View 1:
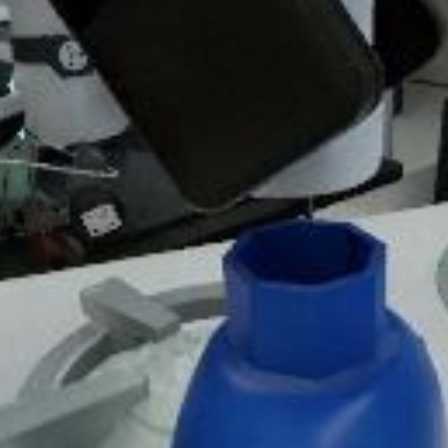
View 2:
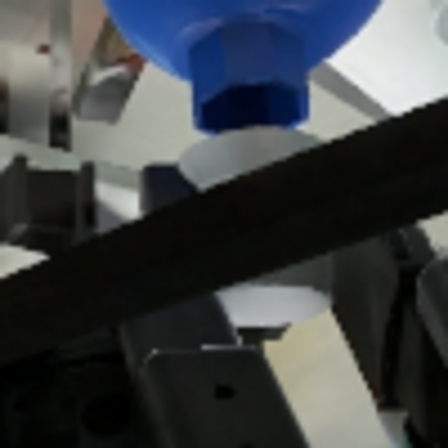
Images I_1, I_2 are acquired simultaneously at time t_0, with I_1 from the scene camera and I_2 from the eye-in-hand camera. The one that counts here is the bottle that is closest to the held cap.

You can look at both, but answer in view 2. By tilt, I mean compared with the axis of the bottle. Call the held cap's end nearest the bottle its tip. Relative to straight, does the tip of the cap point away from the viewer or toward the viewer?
toward

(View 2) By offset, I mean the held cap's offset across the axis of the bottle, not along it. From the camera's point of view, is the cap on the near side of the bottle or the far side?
The near side.

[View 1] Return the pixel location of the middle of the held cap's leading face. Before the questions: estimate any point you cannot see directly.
(270, 154)

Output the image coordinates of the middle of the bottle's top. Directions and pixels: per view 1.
(305, 250)

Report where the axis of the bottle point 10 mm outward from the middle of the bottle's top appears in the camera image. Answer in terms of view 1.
(302, 173)

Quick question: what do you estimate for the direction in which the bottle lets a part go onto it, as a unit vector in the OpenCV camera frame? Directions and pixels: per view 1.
[0.04, 0.94, 0.35]

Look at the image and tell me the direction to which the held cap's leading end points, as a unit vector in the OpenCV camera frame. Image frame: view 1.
[-0.06, 0.92, 0.39]

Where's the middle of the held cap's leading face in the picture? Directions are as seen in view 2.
(257, 162)

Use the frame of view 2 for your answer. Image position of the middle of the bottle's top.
(250, 112)

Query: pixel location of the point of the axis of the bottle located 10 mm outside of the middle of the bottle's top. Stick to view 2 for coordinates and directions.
(256, 164)

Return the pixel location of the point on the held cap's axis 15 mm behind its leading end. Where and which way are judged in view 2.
(264, 253)

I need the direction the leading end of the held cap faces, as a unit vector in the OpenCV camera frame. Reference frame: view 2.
[0.00, -0.91, 0.41]

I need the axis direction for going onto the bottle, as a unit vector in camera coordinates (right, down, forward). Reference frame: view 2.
[0.00, -0.86, 0.51]

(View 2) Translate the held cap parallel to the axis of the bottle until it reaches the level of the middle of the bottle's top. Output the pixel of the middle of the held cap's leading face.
(250, 98)

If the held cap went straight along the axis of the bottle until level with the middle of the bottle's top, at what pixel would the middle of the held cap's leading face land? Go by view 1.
(274, 247)

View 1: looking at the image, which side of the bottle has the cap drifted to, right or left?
left

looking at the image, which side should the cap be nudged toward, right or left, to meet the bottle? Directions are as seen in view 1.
right
